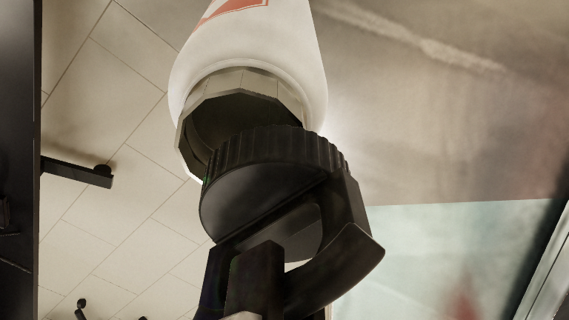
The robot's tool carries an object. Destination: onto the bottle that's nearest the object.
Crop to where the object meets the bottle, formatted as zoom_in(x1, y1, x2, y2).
zoom_in(120, 0, 420, 300)
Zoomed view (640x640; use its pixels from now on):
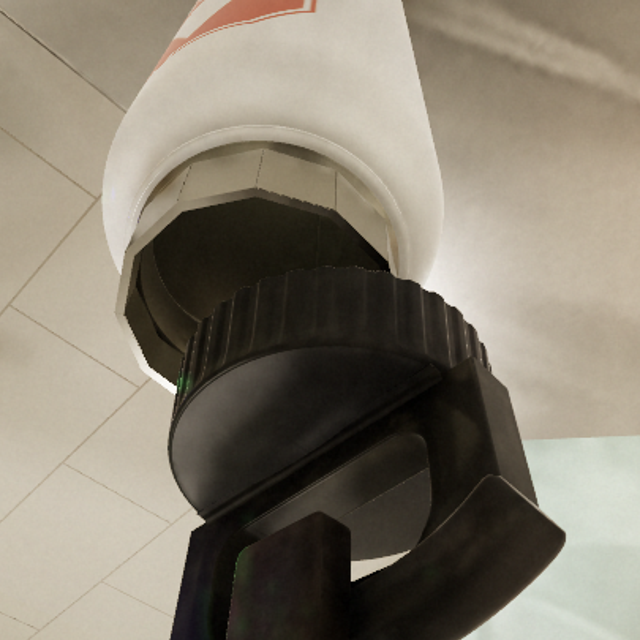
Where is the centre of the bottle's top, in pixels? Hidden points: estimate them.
(258, 318)
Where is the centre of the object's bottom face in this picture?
(336, 391)
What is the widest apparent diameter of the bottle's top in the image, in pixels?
286 px
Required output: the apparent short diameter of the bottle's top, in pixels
231 px
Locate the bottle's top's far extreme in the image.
(254, 423)
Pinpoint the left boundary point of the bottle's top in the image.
(113, 306)
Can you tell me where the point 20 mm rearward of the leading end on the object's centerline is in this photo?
(336, 459)
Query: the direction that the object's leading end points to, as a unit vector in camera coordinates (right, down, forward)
[-0.01, -0.65, 0.76]
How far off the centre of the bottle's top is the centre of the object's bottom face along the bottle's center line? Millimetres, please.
7.0 mm
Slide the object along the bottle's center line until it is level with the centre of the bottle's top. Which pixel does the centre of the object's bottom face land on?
(337, 371)
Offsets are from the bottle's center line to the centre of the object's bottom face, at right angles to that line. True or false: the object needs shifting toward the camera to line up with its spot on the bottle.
True
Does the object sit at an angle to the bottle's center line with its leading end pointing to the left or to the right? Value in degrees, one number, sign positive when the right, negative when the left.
-1
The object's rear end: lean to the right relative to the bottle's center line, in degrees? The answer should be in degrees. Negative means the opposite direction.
+1
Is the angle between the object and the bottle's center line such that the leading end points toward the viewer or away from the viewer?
toward
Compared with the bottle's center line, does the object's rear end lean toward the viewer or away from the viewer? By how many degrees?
away, 4°
